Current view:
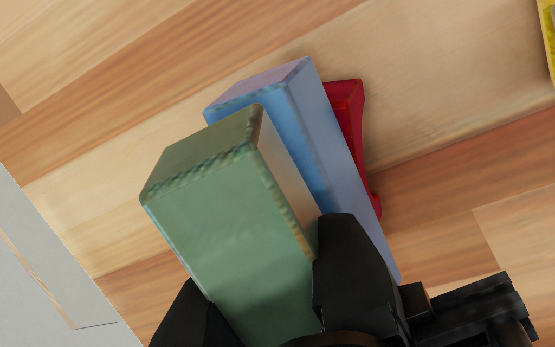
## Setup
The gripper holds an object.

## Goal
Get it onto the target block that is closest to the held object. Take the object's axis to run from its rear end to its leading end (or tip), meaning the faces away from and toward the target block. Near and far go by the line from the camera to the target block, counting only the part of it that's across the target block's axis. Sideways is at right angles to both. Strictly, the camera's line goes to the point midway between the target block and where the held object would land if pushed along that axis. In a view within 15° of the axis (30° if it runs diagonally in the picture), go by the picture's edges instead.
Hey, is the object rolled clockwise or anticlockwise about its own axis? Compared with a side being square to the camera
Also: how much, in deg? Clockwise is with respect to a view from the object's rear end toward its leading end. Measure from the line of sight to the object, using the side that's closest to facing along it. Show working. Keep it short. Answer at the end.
Across its leading end, its midline runs from (241, 268) to (332, 230)
Square to the camera, that would run from (234, 248) to (337, 251)
So it's rolled about 29° anticlockwise
Answer: 29 degrees anticlockwise

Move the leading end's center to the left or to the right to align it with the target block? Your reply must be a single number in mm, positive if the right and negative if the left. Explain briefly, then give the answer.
Leading end at (285, 249), target block at (299, 225)
Gap along the axis ≈ 13.5 mm
Pushed straight on, it lands at (298, 225)
Its miss has a component of 1.1 px to the left
Scale that way ≈ 3.22 px/mm
Offset = 1.1 / 3.22 = 0.3 mm
Answer: 0.3

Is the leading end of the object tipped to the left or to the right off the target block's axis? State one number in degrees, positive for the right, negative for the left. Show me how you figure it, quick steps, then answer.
Leading end at (285, 249)
20 mm back along its center line: (284, 292)
If it were straight, that would be at (263, 292)
The difference has a component of 18.5 px to the right
At about 3.86 px/mm, that's 18.5 / 3.86 = 4.8 mm
Its rear end leans asin(4.8 / 20) = 14° that way, so its leading end points to the left
Answer: -14

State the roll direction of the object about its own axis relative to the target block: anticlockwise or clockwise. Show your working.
Across its leading end, its midline runs from (241, 268) to (332, 230)
Matched to the target block, that would run from (240, 267) to (333, 231)
So it's rolled about 2° anticlockwise
Answer: anticlockwise

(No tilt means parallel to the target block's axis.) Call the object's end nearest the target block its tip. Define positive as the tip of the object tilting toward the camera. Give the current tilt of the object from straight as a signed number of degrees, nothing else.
-9
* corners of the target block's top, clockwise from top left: (196, 112), (282, 79), (394, 329), (313, 340)
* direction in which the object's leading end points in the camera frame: [0.03, -0.43, 0.90]
